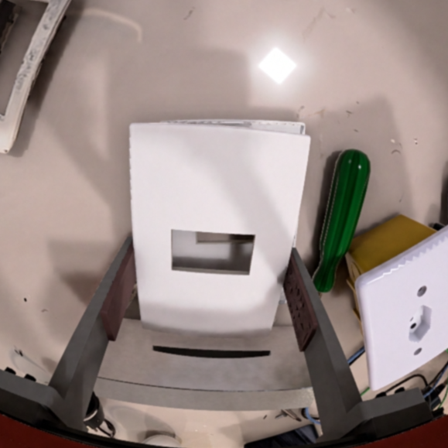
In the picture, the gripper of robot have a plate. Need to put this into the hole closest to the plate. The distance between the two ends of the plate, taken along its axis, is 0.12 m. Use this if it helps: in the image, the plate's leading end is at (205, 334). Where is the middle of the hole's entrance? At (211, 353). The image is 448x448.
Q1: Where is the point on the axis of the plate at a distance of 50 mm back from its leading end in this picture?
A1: (210, 267)

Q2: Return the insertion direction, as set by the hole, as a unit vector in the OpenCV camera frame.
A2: [-0.04, 0.93, 0.37]

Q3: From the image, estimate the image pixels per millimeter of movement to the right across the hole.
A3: 1.5

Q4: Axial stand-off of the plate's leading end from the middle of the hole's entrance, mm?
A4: 20.5 mm

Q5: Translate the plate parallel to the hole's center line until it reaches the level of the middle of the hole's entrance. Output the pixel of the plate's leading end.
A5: (204, 355)

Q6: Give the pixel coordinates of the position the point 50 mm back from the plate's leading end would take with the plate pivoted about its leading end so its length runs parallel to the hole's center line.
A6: (208, 265)

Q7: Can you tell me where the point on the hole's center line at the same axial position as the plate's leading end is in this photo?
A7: (213, 332)

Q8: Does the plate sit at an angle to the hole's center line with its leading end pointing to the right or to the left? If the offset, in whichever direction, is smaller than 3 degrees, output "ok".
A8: ok

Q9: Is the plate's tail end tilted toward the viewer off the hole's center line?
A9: Yes

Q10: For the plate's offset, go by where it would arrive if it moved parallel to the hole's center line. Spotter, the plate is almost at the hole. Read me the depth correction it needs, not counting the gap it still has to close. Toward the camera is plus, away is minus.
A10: -2.1 mm

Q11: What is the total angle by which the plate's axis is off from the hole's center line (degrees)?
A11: 3 degrees
